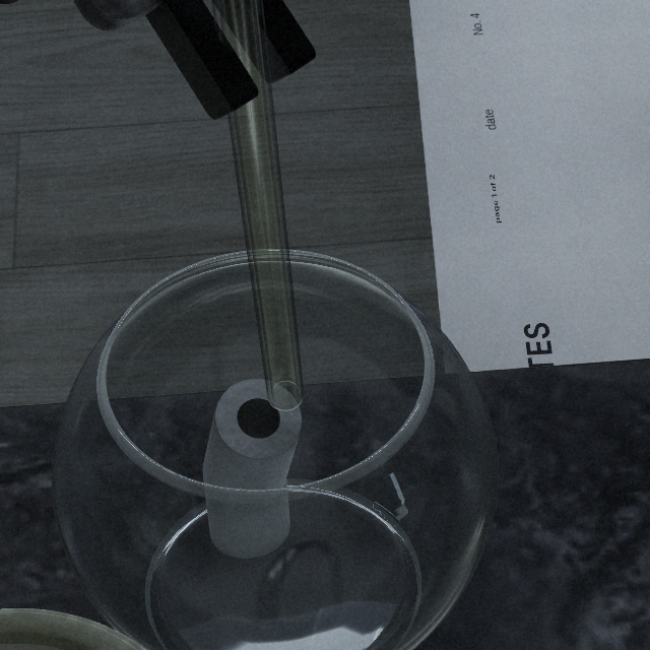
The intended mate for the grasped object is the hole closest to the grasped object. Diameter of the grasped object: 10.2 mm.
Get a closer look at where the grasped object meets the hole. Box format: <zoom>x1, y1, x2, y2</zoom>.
<zoom>210, 320, 350, 460</zoom>
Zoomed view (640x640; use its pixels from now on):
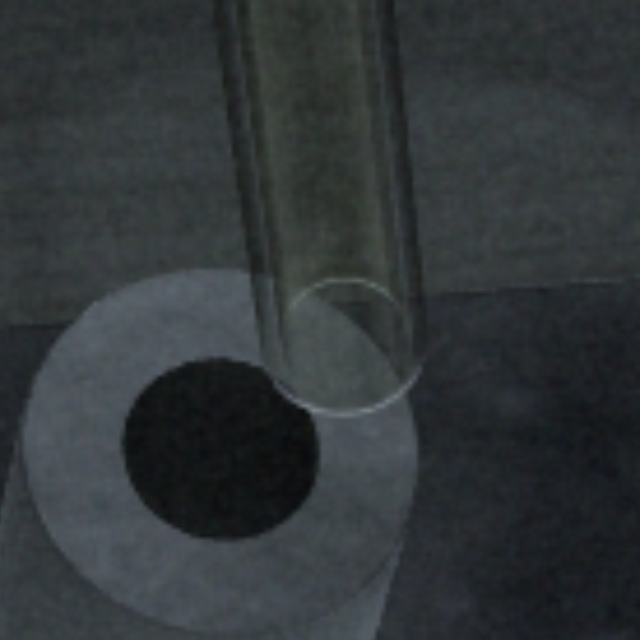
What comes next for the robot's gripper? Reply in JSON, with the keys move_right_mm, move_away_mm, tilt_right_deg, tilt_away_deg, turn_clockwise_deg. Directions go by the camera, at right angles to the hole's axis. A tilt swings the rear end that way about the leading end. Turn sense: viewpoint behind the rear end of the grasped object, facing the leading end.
{"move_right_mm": -5.5, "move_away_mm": -5.1, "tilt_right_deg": 9, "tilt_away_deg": 2, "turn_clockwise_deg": 0}
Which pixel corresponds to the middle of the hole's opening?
(221, 449)
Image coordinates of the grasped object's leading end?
(344, 341)
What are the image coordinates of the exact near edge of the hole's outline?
(196, 537)
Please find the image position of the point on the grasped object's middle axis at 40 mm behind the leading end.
(308, 51)
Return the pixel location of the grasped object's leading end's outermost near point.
(324, 416)
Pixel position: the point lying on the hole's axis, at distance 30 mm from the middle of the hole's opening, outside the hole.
(274, 246)
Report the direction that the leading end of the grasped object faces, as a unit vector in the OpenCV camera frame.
[0.04, 0.44, 0.90]
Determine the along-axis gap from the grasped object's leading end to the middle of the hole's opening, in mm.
8.9 mm
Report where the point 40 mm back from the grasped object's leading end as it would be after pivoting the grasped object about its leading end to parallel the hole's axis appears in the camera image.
(425, 58)
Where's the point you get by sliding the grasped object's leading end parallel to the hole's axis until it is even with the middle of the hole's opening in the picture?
(327, 399)
